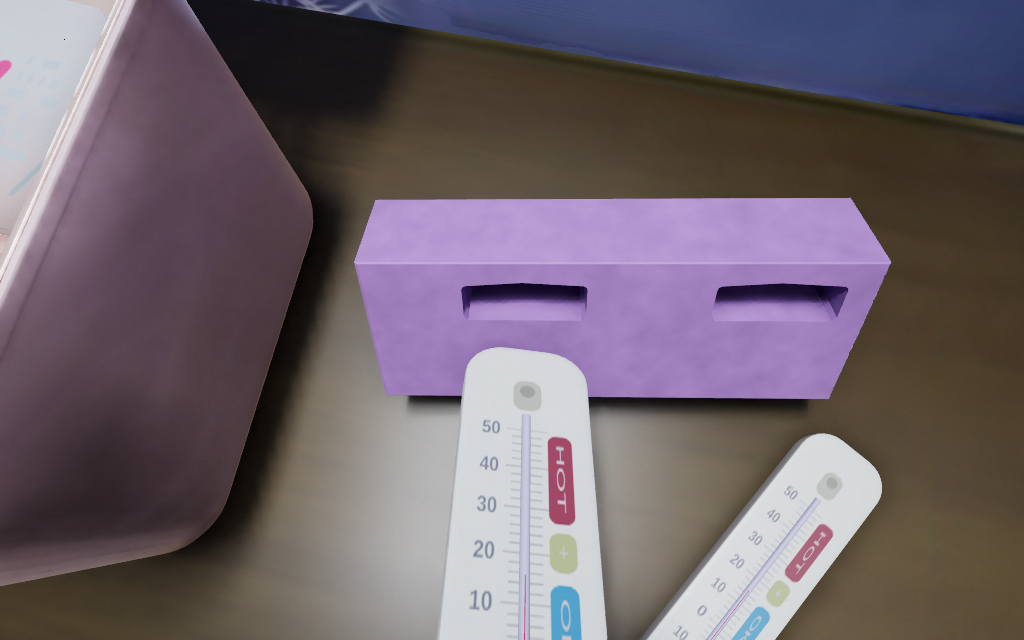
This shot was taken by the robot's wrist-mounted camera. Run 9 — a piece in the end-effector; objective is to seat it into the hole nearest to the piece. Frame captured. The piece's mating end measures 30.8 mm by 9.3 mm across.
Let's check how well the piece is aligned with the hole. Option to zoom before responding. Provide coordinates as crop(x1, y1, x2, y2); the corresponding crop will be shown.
crop(310, 150, 800, 640)
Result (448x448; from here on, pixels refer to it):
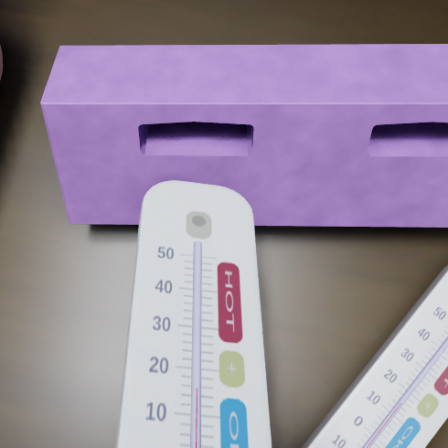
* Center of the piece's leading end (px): [196, 191]
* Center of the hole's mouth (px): [195, 139]
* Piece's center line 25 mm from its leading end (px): [195, 262]
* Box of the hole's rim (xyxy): [138, 121, 253, 155]
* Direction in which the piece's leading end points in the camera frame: [0.02, -0.68, 0.73]
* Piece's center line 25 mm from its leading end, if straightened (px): [194, 262]
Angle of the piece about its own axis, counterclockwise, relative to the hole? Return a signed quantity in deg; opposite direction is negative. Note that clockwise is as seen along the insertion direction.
-10
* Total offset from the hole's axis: 0.8 mm
